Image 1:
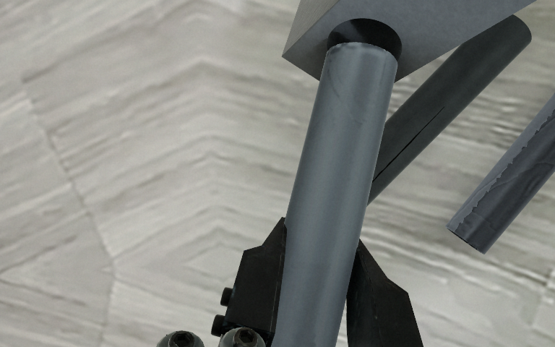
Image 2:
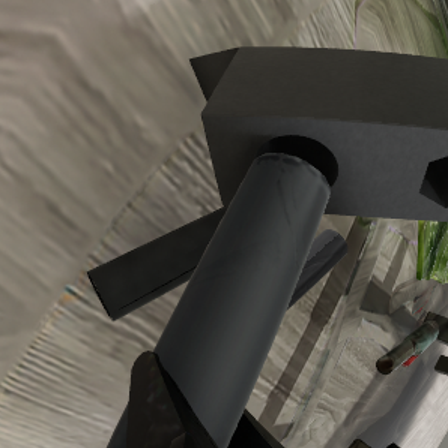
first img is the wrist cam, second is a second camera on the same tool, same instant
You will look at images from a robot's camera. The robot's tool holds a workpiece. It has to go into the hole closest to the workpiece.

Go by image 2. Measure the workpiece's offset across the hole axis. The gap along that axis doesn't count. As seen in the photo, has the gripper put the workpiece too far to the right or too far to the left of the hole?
It has put it too far to the left.
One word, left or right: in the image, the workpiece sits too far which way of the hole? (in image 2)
left
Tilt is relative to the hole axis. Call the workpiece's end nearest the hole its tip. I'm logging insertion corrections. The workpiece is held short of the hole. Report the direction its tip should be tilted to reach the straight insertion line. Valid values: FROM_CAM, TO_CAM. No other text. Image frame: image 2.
FROM_CAM
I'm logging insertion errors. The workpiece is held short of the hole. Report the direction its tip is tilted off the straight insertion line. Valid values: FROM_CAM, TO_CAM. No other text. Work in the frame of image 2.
TO_CAM
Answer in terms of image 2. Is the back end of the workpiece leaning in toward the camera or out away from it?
away
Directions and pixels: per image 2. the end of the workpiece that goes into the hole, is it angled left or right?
right
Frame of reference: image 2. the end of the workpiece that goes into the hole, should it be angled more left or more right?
left
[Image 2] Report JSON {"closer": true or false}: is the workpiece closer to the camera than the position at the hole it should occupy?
{"closer": false}
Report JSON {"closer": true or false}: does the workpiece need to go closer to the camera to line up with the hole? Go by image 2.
{"closer": true}
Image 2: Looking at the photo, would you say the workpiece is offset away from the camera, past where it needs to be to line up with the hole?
Yes
